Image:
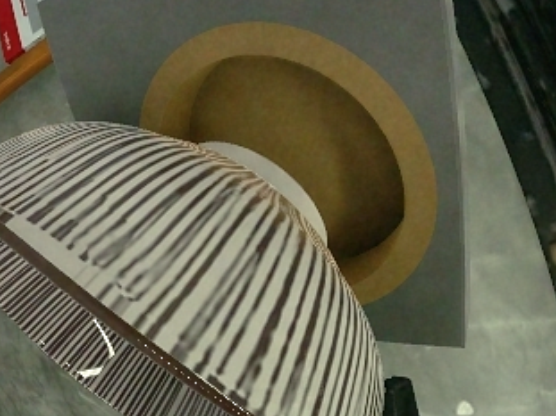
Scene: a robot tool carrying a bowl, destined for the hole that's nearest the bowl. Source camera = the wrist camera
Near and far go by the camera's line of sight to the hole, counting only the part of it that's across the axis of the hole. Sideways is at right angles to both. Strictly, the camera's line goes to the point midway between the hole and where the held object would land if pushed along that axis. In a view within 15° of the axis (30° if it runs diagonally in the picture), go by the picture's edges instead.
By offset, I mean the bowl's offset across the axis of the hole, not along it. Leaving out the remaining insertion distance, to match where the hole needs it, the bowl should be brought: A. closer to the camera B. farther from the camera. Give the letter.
A

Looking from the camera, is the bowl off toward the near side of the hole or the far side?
Far side

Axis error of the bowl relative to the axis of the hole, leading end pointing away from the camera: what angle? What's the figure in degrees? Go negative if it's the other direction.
-10

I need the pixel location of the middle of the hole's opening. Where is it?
x=268, y=190

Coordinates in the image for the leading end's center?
x=247, y=214

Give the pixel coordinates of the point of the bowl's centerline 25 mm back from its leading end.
x=198, y=280

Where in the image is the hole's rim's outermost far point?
x=213, y=254

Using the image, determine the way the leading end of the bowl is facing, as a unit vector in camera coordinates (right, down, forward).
[0.37, -0.66, 0.66]

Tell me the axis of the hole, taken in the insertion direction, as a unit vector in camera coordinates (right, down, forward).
[0.29, -0.55, 0.78]

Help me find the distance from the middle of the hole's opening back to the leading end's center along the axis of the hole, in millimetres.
4.9
